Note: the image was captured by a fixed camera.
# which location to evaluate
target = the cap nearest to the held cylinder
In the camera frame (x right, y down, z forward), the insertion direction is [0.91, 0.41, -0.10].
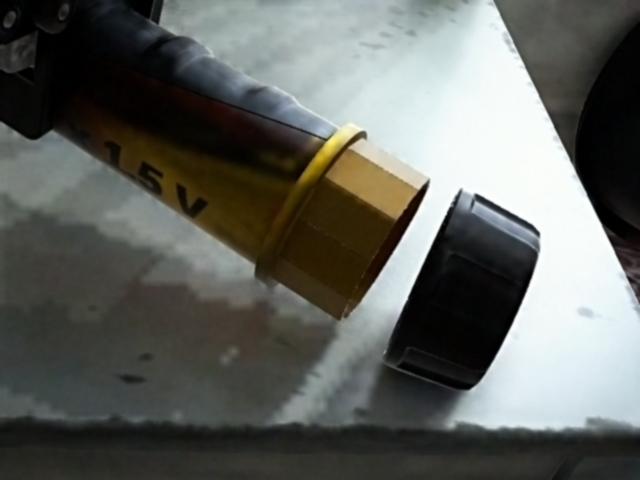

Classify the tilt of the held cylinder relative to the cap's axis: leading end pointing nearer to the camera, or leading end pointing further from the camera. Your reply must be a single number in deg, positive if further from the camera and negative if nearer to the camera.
-3
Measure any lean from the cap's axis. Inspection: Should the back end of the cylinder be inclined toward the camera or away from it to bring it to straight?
The back end should be inclined 3° toward the camera.
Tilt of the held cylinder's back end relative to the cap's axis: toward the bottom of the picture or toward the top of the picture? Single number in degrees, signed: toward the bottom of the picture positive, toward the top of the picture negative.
-7
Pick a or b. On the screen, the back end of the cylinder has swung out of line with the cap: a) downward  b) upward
b
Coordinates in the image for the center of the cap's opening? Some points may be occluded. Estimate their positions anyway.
(420, 273)
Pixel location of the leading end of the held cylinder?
(386, 252)
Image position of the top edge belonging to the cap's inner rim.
(456, 193)
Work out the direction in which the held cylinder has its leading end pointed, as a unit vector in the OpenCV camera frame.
[0.84, 0.52, -0.15]
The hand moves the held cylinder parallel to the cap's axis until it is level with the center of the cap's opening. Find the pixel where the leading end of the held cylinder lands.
(422, 268)
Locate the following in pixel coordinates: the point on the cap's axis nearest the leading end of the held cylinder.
(383, 257)
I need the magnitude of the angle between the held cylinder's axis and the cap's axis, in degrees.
8°
